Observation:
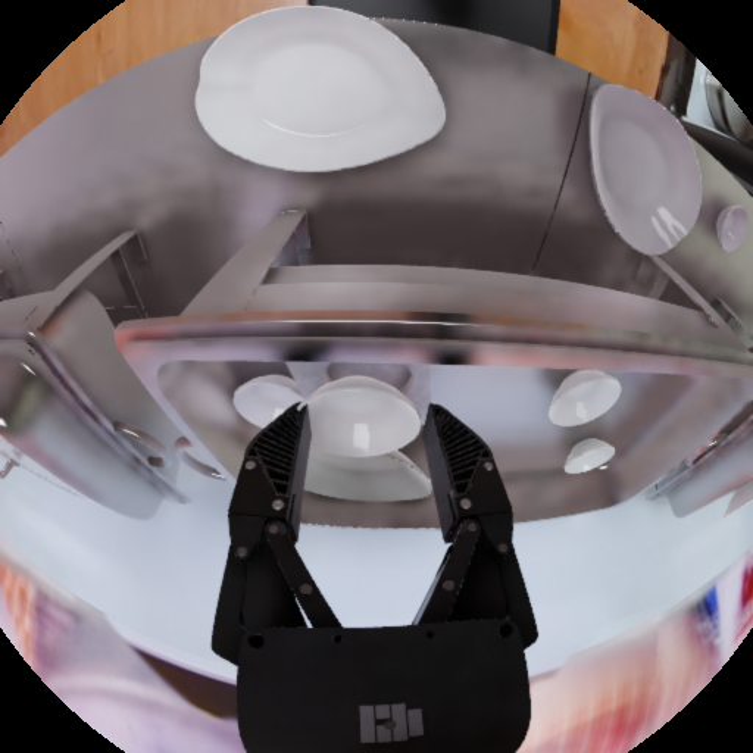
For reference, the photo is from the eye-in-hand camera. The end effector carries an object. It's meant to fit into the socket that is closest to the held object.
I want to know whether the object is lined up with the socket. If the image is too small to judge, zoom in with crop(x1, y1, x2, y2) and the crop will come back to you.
crop(270, 280, 450, 460)
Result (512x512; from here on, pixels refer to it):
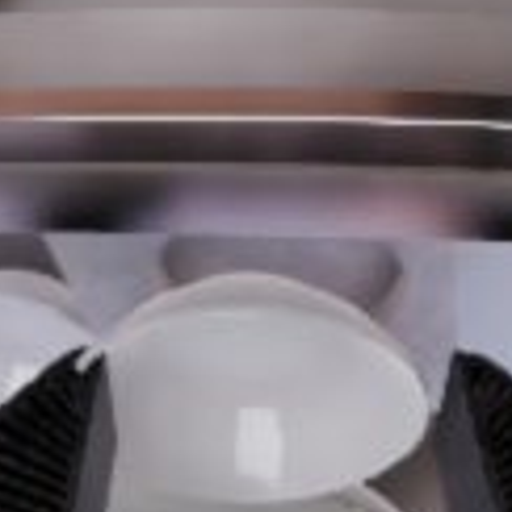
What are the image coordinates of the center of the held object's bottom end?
(249, 326)
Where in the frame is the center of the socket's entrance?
(278, 293)
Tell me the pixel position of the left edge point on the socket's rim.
(151, 283)
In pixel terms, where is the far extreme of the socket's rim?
(271, 365)
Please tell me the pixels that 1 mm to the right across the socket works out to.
4.5
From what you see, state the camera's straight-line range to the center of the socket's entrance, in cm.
19.9 cm
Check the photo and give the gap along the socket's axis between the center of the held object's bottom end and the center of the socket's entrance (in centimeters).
1.4 cm
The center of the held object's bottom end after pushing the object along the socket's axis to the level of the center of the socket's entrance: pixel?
(253, 275)
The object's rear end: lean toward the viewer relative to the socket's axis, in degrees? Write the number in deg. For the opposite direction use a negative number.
0
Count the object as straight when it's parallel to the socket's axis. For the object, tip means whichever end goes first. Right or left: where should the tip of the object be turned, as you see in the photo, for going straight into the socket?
right
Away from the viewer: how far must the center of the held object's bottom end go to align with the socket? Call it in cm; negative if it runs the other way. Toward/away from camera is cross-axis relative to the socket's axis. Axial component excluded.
+0.6
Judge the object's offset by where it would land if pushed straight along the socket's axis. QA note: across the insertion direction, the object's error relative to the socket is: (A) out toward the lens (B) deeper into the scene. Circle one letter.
A
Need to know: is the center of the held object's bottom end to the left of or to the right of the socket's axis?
Left
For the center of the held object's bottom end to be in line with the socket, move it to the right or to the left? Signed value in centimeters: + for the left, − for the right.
-0.6
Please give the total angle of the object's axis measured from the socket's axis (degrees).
3°
